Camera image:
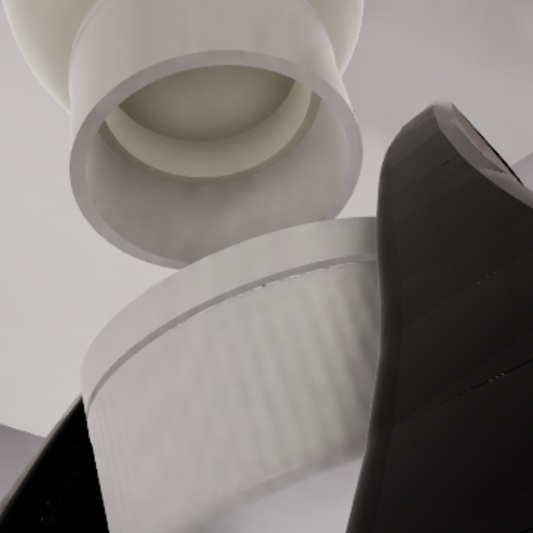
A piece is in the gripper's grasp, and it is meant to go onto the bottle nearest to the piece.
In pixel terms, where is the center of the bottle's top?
[222, 176]

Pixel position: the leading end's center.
[285, 339]

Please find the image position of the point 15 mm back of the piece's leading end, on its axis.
[336, 487]

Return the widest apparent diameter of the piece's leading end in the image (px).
405 px

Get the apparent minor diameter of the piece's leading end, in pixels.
171 px

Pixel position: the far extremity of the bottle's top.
[242, 268]

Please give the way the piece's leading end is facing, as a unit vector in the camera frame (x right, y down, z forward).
[-0.32, -0.80, 0.50]

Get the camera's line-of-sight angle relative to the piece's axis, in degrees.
66 degrees

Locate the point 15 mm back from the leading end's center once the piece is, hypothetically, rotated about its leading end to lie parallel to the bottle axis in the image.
[315, 483]

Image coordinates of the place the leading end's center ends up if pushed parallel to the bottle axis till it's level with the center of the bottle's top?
[253, 190]

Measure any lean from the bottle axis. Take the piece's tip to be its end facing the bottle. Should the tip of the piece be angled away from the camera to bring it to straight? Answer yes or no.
yes

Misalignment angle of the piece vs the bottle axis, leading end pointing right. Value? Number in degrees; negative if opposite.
-7

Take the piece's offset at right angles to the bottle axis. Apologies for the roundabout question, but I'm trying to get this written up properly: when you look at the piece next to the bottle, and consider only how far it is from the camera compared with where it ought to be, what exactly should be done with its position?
Move it closer to the camera

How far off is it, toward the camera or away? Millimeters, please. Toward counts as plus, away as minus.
-3 mm
